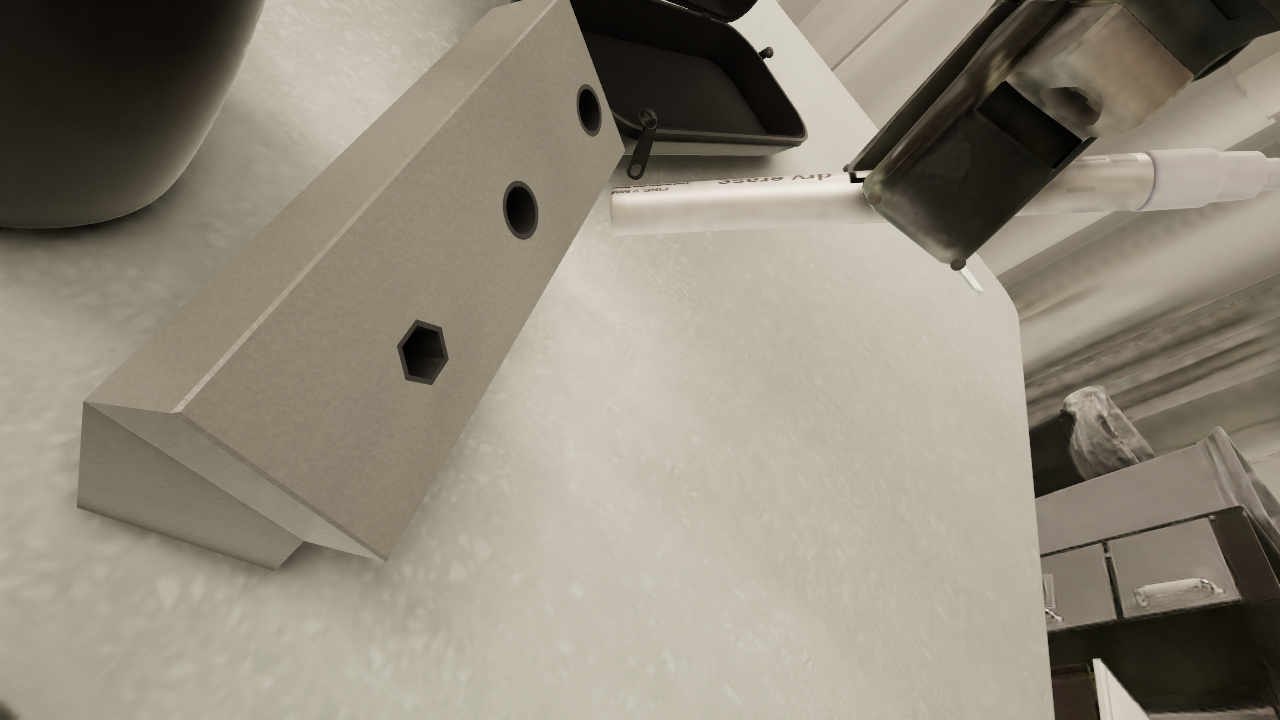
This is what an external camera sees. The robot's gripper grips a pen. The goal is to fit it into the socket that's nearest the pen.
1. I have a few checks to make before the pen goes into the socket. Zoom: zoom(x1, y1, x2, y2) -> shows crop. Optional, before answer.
zoom(460, 0, 860, 400)
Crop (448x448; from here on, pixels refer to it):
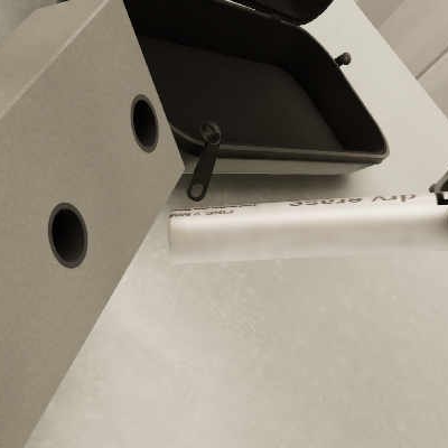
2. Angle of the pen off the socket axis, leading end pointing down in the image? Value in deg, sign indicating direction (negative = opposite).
-1.2
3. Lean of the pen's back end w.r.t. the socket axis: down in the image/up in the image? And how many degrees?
1.2° down
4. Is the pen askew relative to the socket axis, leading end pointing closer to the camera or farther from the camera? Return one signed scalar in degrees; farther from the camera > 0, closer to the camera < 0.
-15.8
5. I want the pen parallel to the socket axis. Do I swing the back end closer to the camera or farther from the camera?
Closer
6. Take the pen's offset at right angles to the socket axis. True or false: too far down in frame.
True
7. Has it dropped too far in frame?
Yes
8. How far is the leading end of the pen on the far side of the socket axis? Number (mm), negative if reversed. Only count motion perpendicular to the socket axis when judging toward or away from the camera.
0.2
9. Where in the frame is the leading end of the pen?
x=172, y=237
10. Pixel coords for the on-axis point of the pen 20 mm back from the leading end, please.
x=277, y=230
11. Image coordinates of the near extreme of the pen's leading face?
x=166, y=237
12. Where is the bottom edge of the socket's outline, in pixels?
x=72, y=262
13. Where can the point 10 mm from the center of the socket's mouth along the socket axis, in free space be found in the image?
x=109, y=232
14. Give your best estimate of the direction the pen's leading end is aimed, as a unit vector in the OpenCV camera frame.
[-0.98, 0.01, 0.19]
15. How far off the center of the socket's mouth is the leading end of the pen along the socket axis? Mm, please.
24.0 mm
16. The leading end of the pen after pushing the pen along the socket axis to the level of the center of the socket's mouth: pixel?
x=70, y=244
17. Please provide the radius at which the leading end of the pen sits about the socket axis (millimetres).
1.9
